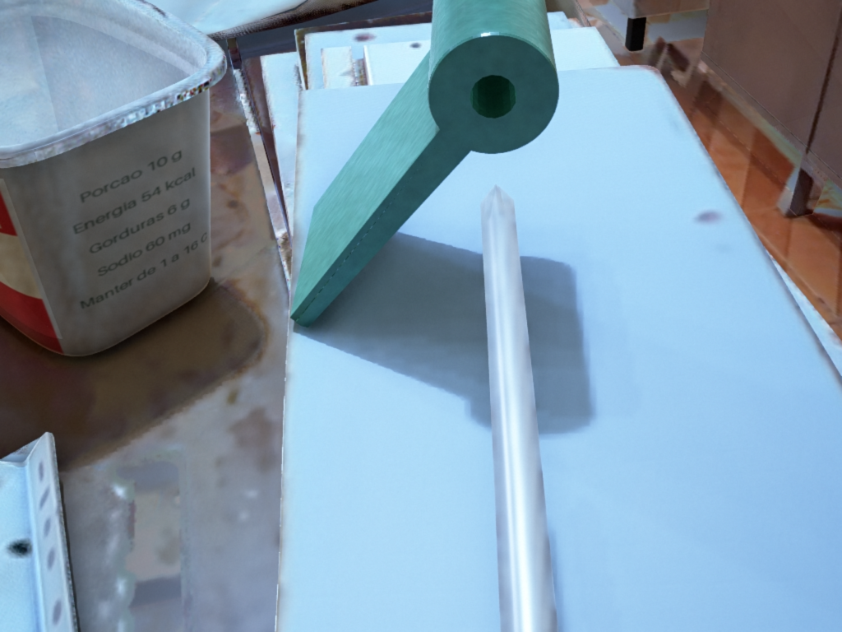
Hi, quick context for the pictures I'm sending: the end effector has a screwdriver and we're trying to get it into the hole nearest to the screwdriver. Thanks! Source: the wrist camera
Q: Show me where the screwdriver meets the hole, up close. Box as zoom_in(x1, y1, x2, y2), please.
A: zoom_in(360, 0, 680, 320)
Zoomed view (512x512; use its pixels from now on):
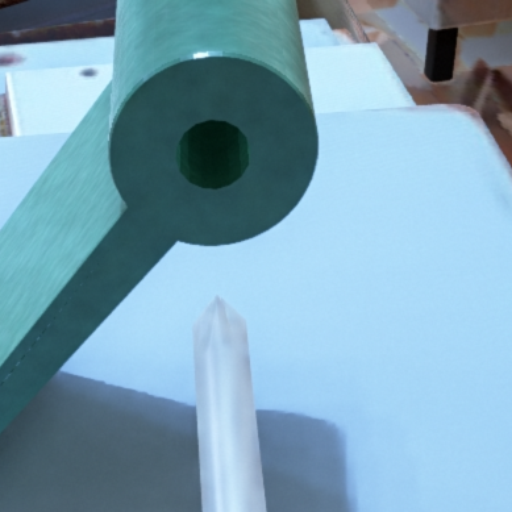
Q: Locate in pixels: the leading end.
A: (217, 298)
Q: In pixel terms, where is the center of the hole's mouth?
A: (213, 155)
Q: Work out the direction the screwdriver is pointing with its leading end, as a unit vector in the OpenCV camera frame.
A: [0.03, -0.60, 0.80]
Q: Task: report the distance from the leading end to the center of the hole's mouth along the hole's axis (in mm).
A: 22.6
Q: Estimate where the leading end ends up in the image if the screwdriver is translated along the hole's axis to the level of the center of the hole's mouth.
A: (211, 183)
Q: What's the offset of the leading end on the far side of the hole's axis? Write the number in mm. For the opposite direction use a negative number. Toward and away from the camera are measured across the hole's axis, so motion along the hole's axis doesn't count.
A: 3.2
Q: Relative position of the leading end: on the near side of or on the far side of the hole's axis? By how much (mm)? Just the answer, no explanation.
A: 3.2 mm to the far side
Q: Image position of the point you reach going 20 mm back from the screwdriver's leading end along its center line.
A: (225, 416)
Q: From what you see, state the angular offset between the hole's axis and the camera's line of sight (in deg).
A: 27
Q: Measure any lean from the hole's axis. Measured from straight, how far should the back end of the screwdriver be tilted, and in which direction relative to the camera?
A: 2°, away from the camera
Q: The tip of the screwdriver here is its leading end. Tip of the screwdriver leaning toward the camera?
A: No
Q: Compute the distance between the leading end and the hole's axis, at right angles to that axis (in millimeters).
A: 3.2
